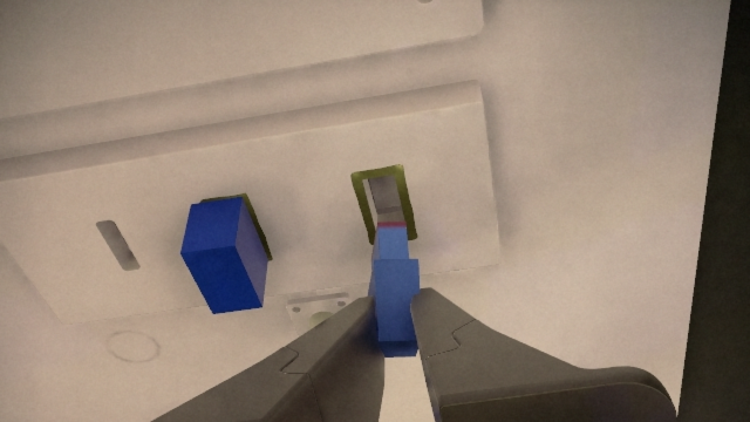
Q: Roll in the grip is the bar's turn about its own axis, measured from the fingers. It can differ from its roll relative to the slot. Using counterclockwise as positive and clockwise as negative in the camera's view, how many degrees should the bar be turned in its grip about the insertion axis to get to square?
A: +16°
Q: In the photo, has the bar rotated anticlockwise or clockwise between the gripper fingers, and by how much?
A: It has rotated 16° clockwise between the fingers.
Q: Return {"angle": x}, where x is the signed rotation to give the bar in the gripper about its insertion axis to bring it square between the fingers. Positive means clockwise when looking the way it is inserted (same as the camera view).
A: {"angle": -16}
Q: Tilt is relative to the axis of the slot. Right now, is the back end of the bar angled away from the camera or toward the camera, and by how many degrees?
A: Away from the camera, 16 degrees
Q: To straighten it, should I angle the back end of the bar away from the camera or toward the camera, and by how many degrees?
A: Toward the camera, 16 degrees
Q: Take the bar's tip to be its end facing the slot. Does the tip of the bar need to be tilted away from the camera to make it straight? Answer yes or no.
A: yes
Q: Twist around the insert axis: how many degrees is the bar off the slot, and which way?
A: 15°, clockwise
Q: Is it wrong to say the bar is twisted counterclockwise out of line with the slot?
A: Yes
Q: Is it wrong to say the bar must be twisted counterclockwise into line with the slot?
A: No
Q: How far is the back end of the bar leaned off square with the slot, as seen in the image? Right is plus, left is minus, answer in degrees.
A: 3°
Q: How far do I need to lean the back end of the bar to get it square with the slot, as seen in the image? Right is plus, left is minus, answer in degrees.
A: -3°
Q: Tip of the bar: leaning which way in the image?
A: Left
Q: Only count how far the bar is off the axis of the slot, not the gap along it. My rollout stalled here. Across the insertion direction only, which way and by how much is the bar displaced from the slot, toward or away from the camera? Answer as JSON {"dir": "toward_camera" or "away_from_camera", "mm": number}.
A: {"dir": "away_from_camera", "mm": 5.8}
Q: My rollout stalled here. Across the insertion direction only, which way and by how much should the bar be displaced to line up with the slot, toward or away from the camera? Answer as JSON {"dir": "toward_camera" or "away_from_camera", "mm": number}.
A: {"dir": "toward_camera", "mm": 5.8}
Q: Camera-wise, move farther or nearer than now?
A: Nearer
